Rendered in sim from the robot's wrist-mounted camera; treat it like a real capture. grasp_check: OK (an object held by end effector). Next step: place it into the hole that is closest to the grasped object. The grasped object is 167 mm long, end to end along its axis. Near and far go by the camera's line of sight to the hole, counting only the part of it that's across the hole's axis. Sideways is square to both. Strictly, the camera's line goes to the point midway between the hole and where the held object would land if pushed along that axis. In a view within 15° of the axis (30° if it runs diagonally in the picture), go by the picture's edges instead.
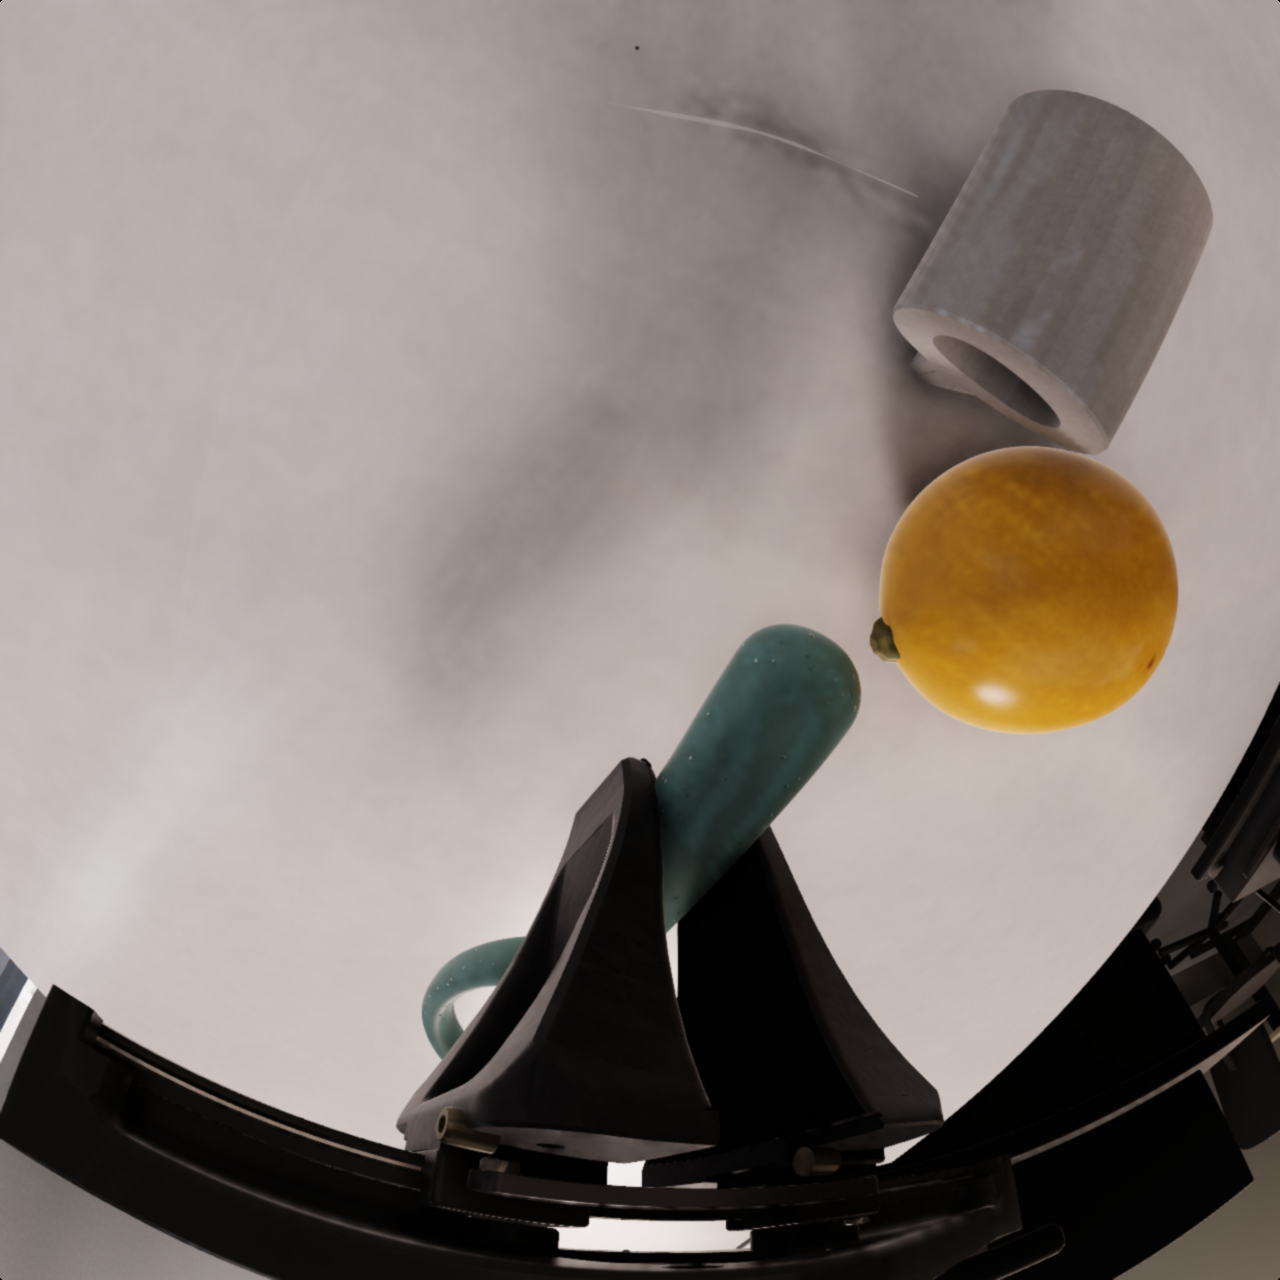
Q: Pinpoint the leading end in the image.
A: (830, 640)
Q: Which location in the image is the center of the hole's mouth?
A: (998, 382)
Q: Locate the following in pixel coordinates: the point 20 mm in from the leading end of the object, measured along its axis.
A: (762, 731)
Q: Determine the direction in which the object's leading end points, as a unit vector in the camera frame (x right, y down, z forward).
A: [0.51, -0.79, -0.33]
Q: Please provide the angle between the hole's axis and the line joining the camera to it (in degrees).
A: 76
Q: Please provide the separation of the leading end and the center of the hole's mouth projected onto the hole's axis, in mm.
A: 51
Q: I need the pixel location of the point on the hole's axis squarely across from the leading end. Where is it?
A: (835, 638)
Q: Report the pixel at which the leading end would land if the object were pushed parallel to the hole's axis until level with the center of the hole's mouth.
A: (998, 376)
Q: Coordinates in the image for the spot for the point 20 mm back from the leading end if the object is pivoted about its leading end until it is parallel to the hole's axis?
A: (766, 730)
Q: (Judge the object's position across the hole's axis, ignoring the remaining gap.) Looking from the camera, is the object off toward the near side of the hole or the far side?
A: Near side
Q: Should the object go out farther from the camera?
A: Yes
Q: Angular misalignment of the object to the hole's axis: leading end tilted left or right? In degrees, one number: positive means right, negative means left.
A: +1
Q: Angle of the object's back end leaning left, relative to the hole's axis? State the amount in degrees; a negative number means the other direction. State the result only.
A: +1
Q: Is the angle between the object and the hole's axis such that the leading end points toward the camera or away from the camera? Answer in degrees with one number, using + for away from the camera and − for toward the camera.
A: +5
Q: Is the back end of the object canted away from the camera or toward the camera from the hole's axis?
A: toward
